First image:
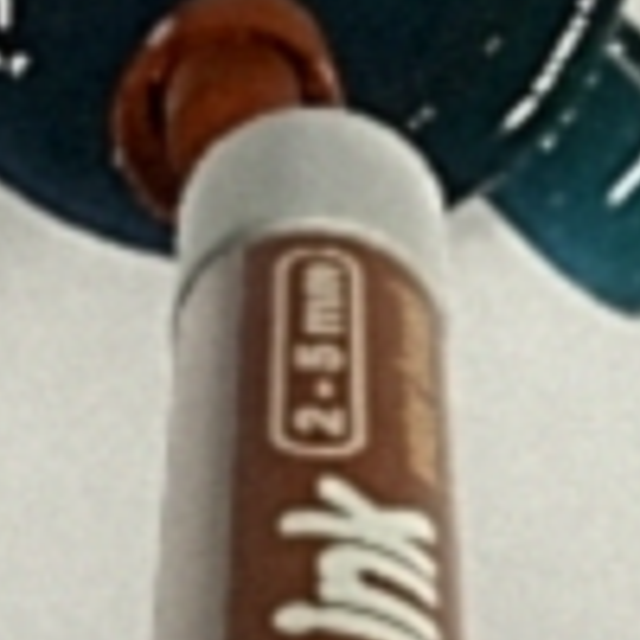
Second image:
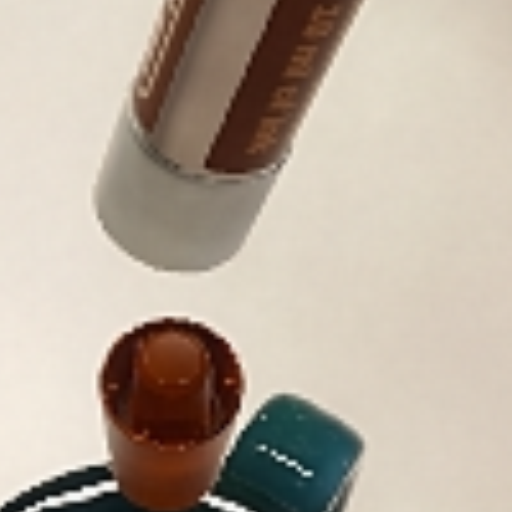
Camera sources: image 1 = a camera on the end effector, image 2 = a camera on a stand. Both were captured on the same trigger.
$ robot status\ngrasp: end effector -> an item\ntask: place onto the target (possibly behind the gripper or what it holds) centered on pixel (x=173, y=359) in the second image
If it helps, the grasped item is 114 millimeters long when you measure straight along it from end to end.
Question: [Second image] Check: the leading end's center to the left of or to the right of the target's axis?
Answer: Left

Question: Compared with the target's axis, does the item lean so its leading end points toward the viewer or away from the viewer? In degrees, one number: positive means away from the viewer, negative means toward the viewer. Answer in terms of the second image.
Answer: -4

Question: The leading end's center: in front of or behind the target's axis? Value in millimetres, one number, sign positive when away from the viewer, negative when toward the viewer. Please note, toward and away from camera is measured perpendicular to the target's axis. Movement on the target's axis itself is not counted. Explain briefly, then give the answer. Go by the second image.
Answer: The second image: leading end at (171,207), target at (173,359)
The first image: leading end at (311,223), target at (226,145)
Let g be the gap along the axis, d the offset away from the second image's camera, and s the offset to the right in the second image
s ≈ -1.6 mm
In the second image it looks 16.4 mm out along the axis: 0.48 g + 0.88 d + 0.01 s = 16.4
In the first image it looks 6.7 mm across the axis (right is positive): 1.0 d - 0.05 s = 6.7
Solving: g = 22.1 mm, d = 6.6 mm
=> 6.6

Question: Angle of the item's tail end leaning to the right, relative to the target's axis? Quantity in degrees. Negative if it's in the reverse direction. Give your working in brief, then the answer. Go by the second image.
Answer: Leading end at (171,207)
20 mm back along its center line: (223,88)
If it were straight, that would be at (180,91)
The difference has a component of 42.8 px to the right
At about 10.03 px/mm, that's 42.8 / 10.03 = 4.3 mm
Its tail end leans asin(4.3 / 20) = 12° that way, so its leading end points to the left
=> 12
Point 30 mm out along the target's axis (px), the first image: (206,256)
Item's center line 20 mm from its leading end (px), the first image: (310,375)
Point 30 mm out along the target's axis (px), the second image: (185,216)
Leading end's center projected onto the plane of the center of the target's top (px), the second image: (164,310)
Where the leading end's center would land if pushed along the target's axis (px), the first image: (316,145)
